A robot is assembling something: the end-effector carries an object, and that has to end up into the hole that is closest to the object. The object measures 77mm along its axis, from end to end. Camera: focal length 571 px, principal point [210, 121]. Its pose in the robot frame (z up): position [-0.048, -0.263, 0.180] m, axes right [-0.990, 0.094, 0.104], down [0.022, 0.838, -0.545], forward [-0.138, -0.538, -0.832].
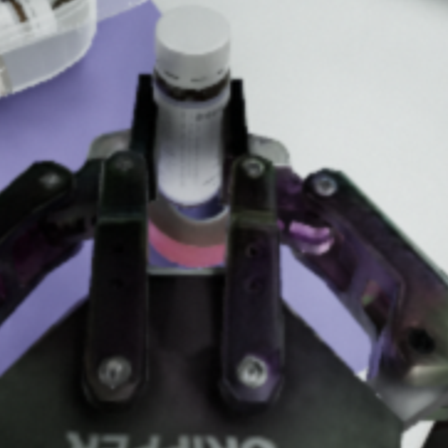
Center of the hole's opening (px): [201, 190]
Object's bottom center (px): [188, 183]
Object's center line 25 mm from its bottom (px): [190, 143]
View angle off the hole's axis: 27°
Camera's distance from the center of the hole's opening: 24.8 cm
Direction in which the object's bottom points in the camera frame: [-0.04, 0.64, 0.76]
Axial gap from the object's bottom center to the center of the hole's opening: 27.0 mm
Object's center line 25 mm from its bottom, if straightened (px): [194, 150]
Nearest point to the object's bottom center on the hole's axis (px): [207, 159]
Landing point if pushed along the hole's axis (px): [184, 213]

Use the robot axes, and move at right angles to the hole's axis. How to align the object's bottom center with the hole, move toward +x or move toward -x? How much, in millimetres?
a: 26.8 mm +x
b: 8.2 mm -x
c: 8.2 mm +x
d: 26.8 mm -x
b

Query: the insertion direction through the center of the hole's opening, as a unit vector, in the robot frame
[0.00, 0.00, -1.00]

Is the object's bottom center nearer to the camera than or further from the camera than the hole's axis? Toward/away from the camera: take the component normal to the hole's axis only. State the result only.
Nearer

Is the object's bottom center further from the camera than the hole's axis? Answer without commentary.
No

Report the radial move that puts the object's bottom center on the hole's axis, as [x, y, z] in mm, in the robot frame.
[-8.2, -10.1, 0.0]

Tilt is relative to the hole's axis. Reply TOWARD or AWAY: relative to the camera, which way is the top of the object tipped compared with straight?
AWAY

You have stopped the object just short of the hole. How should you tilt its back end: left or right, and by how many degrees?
Right, 4°

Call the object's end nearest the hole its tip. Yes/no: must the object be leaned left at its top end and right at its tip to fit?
no
